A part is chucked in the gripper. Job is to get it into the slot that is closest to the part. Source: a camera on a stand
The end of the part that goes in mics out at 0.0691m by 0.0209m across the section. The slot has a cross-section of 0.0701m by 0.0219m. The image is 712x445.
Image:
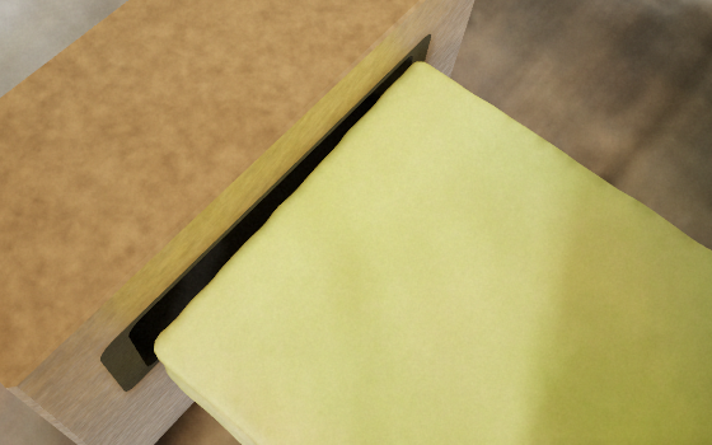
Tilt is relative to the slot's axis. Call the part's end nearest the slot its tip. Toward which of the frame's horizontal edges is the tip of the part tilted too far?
Toward the bottom edge

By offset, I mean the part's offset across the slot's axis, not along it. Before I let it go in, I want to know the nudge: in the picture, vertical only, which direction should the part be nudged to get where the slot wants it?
Down

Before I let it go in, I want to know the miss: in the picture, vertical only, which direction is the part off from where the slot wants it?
Up

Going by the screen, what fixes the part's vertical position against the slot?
Bring it lower

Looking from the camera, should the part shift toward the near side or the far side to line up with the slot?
Far side

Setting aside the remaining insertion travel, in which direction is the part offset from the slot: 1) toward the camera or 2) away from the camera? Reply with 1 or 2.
1

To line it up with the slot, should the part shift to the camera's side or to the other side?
the other side
